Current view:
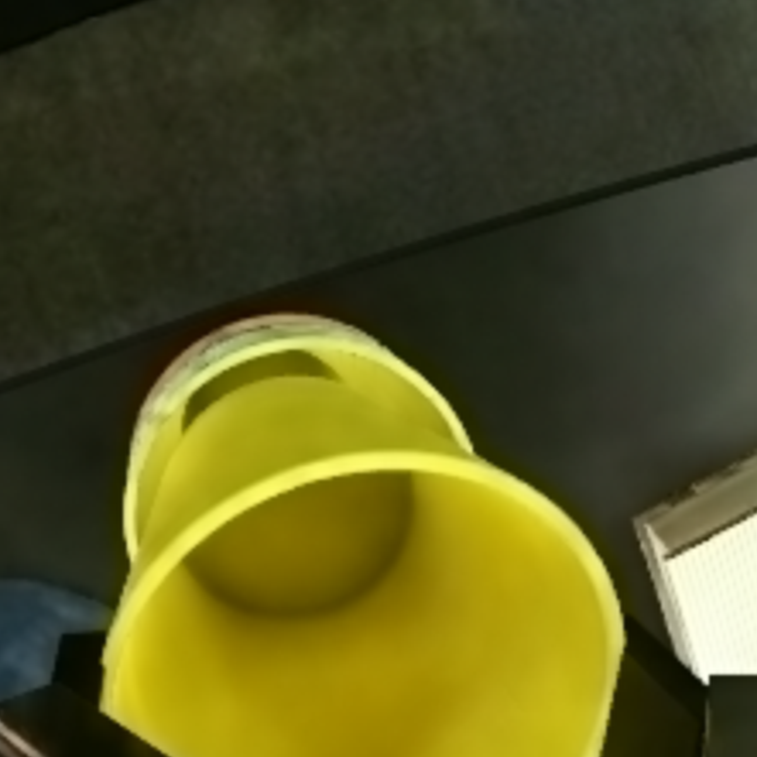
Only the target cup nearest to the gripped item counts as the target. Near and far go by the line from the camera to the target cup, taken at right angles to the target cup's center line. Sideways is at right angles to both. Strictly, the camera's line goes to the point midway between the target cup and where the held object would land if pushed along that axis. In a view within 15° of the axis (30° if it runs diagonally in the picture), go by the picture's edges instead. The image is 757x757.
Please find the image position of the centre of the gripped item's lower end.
(290, 501)

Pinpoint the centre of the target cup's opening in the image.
(306, 518)

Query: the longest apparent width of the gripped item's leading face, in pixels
260 px

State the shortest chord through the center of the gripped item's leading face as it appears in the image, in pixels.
240 px

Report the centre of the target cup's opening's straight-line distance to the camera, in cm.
23.5 cm

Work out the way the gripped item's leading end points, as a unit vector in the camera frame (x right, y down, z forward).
[-0.05, -0.39, 0.92]

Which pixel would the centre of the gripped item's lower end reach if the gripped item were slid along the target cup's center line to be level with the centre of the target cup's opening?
(289, 497)

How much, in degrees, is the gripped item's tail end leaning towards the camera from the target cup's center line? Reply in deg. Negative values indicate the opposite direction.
-5

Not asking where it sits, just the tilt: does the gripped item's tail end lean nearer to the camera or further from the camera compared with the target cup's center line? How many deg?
further, 5°

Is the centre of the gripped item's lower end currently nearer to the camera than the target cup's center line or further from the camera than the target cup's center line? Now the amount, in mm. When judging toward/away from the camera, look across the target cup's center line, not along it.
nearer, 5.9 mm

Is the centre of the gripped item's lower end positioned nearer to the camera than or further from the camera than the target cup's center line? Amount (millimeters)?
nearer, 5.9 mm
